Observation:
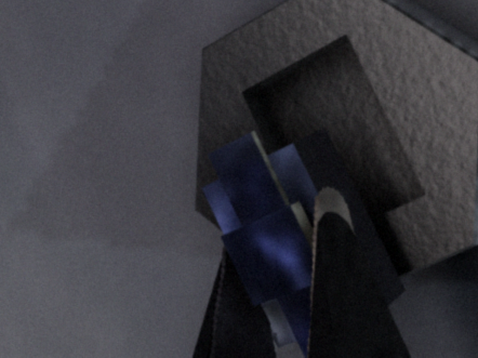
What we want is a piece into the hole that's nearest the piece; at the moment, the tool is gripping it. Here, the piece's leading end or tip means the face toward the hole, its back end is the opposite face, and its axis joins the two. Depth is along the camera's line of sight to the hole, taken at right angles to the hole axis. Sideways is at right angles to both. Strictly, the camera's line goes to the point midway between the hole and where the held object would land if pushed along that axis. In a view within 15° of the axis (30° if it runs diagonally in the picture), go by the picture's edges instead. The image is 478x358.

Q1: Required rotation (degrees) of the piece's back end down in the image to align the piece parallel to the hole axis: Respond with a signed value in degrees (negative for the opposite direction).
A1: -7
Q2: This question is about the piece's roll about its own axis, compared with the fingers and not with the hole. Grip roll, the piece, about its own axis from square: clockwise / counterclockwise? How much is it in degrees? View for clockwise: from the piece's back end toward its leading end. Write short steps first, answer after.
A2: Across its leading end, its midline runs from (278, 149) to (355, 307)
Square in the fingers, that would run from (277, 150) to (356, 306)
So it's rolled about 1° clockwise
=> Clockwise, 1 degree
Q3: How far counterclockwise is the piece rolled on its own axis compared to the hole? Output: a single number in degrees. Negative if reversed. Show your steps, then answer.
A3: Across its leading end, its midline runs from (278, 149) to (355, 307)
Matched to the hole, that would run from (276, 150) to (357, 306)
So it's rolled about 2° clockwise
=> -2
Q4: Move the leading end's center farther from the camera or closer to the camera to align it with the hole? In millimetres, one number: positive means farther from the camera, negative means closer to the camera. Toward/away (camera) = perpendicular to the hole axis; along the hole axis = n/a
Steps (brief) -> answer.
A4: Leading end at (316, 227), hole at (329, 141)
Gap along the axis ≈ 4.2 mm
Pushed straight in, it lands at (326, 223)
Its miss has a component of 30.4 px farther from the camera
Scale that way ≈ 6.04 px/mm
Offset = 30.4 / 6.04 = 5.0 mm
=> -5.0
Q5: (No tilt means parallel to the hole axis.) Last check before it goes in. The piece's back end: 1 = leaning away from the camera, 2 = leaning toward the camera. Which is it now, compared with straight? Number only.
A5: 1
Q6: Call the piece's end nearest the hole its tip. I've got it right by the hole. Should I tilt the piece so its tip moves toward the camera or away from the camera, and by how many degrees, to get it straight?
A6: Tip away from the camera, 14°
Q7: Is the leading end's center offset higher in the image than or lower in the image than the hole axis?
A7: Lower
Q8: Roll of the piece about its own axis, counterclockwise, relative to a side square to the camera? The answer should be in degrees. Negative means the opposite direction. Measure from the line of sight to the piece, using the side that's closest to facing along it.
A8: -9
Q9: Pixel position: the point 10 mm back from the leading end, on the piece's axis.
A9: (281, 251)
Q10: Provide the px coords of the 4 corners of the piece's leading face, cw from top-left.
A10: (235, 171), (325, 127), (405, 290), (308, 322)
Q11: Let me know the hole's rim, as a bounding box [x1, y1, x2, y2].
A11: [241, 34, 425, 246]
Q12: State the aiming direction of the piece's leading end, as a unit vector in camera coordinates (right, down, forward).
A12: [0.56, -0.18, 0.81]
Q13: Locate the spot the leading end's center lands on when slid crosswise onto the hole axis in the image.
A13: (320, 143)
